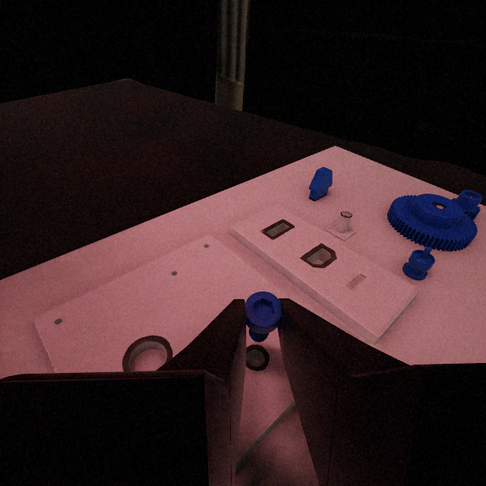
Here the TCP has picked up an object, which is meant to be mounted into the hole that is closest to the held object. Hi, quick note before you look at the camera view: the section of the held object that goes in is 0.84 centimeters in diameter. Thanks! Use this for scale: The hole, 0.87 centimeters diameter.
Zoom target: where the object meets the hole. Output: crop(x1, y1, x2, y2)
crop(180, 270, 310, 400)
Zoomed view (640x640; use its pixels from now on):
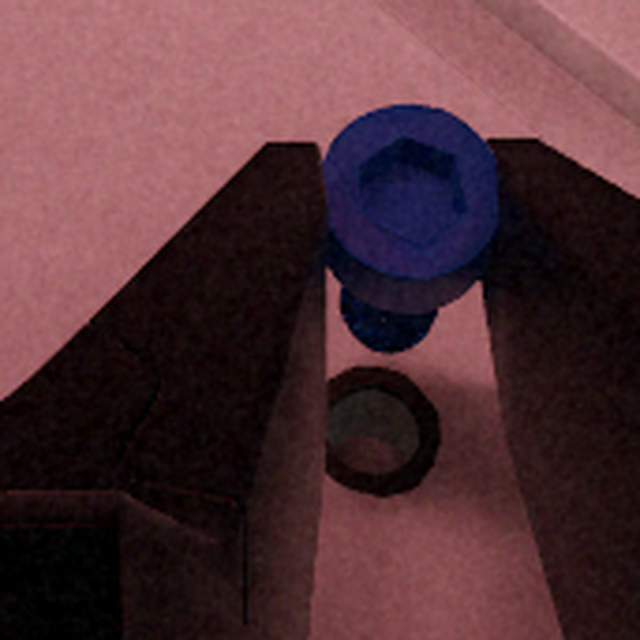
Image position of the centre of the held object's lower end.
(387, 304)
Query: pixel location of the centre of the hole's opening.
(373, 428)
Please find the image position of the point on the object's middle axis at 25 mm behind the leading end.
(408, 205)
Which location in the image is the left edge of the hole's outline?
(326, 419)
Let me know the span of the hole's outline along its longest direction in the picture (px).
95 px
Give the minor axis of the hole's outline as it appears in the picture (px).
87 px
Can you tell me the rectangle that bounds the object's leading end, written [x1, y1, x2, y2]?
[338, 256, 436, 354]
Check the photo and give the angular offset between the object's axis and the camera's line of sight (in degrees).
16 degrees
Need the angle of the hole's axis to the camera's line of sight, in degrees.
29 degrees
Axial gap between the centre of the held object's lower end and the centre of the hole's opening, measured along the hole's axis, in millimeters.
19.9 mm
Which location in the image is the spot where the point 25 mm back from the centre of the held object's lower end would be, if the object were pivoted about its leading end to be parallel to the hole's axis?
(417, 116)
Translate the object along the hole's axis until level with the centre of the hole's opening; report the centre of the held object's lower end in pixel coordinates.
(368, 423)
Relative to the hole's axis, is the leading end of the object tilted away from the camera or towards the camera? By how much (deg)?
away, 17 degrees
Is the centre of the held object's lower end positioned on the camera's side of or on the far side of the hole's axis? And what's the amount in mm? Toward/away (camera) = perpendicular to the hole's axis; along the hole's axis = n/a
far side, 0.5 mm
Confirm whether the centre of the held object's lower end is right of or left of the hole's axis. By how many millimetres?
left, 0.5 mm
